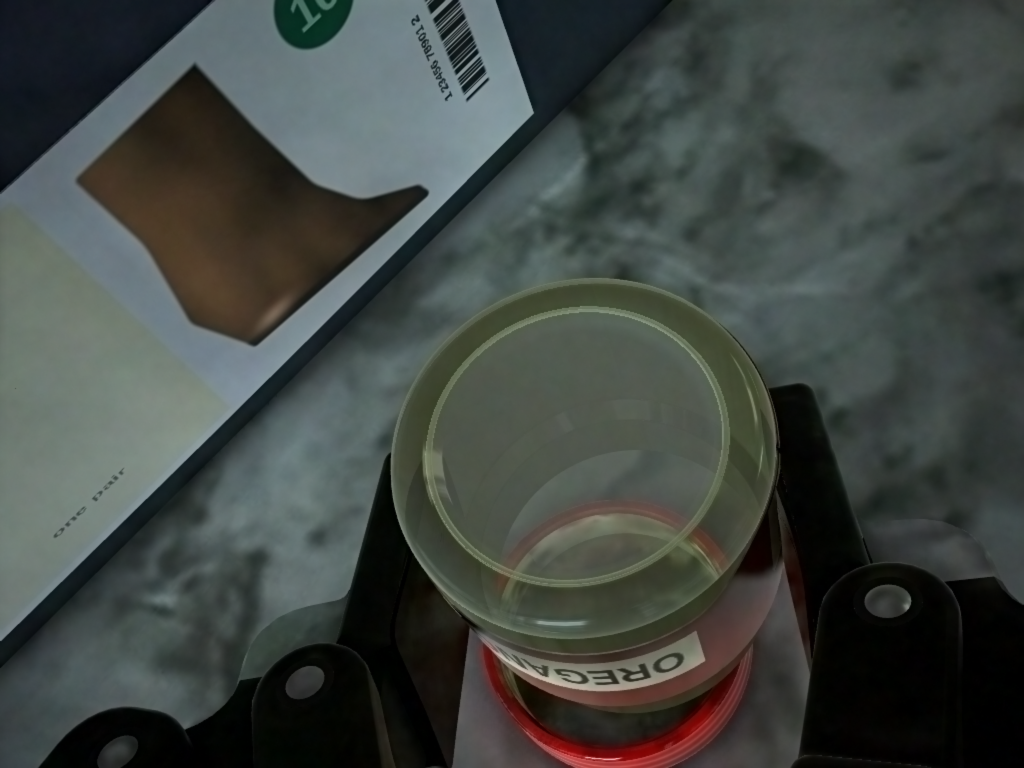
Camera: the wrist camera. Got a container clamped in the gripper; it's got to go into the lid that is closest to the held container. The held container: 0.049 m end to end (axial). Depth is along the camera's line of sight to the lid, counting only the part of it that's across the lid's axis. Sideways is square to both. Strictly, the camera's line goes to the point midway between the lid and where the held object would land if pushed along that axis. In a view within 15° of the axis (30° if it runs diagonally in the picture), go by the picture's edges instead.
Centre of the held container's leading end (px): [630, 574]
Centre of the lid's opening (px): [609, 622]
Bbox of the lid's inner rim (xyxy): [491, 508, 733, 748]
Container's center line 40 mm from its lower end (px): [584, 467]
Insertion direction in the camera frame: [0.25, 0.46, 0.85]
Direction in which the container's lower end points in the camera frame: [0.22, 0.46, 0.86]
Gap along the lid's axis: 0.021 m
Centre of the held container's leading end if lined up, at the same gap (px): [583, 581]
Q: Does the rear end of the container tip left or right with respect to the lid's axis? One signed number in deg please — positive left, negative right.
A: -1
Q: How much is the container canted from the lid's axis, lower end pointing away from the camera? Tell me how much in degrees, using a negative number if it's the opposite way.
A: 1
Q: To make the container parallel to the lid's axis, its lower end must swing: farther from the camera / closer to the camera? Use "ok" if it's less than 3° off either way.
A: ok
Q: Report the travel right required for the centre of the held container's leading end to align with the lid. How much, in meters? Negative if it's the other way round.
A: -0.006
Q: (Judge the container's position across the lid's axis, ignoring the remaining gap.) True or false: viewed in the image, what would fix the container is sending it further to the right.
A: False
